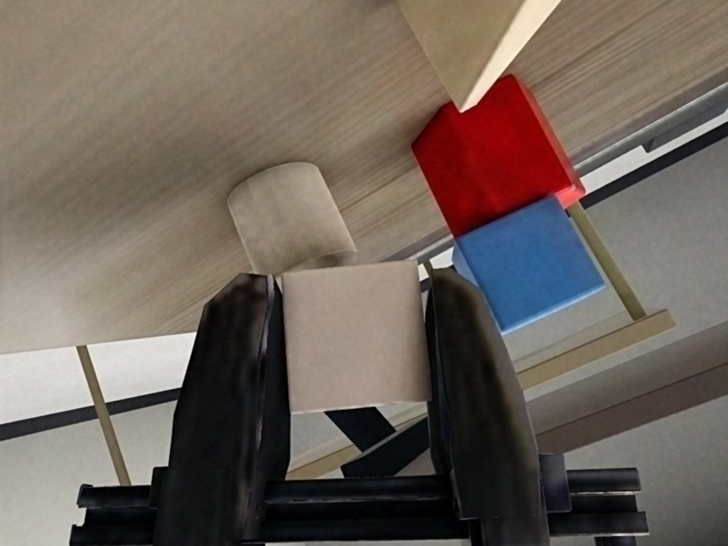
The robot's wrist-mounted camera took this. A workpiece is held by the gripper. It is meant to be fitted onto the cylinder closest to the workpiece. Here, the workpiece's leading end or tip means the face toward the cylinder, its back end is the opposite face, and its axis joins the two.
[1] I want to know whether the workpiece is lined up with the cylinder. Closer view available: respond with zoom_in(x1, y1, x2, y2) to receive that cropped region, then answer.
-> zoom_in(90, 136, 500, 546)
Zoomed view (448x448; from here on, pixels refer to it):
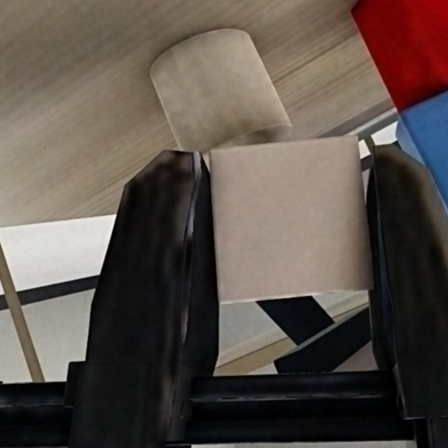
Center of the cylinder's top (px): (242, 151)
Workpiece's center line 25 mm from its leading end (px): (299, 277)
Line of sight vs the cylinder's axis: 76°
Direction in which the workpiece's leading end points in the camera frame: [-0.09, -0.97, 0.22]
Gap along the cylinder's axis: 13 mm
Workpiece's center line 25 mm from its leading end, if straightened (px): (333, 268)
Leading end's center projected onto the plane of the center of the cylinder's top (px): (268, 123)
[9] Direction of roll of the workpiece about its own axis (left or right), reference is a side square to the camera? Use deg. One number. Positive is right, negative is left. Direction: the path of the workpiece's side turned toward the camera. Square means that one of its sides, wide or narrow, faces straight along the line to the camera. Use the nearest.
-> -1
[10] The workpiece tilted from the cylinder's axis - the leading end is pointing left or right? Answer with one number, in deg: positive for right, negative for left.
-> 18
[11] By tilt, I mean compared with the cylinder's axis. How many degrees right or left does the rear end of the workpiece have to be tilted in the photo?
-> 18° right.
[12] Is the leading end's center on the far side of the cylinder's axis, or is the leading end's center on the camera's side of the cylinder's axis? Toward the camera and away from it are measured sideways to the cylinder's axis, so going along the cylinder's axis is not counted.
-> Camera's side
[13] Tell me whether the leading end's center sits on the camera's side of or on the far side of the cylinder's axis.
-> Camera's side
